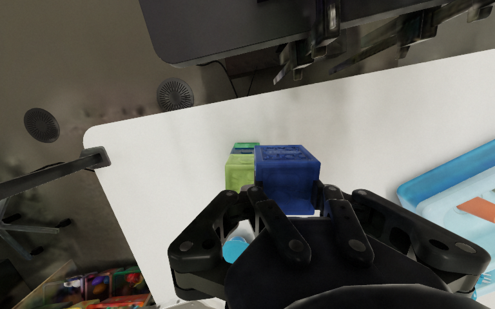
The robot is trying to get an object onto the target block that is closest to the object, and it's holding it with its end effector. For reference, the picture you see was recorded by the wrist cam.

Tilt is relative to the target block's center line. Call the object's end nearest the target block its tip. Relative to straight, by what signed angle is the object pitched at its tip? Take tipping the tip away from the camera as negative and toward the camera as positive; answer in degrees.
+4°
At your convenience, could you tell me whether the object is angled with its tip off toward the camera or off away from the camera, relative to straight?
Toward
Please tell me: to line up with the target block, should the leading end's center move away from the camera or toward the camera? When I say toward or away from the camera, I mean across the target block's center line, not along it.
Away
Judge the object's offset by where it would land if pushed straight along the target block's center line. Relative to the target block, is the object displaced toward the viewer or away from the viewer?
Toward the viewer
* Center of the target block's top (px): [245, 184]
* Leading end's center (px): [277, 166]
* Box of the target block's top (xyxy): [224, 165, 267, 203]
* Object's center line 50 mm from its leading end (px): [285, 188]
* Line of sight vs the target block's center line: 26°
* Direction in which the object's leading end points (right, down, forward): [0.02, -0.33, 0.94]
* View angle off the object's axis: 25°
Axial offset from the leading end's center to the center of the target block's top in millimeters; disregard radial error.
Unclear at this size: roughly 0 to 14 mm. A closer look would help.
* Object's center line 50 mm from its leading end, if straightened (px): [286, 185]
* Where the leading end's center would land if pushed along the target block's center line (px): [275, 163]
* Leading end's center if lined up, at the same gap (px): [245, 188]
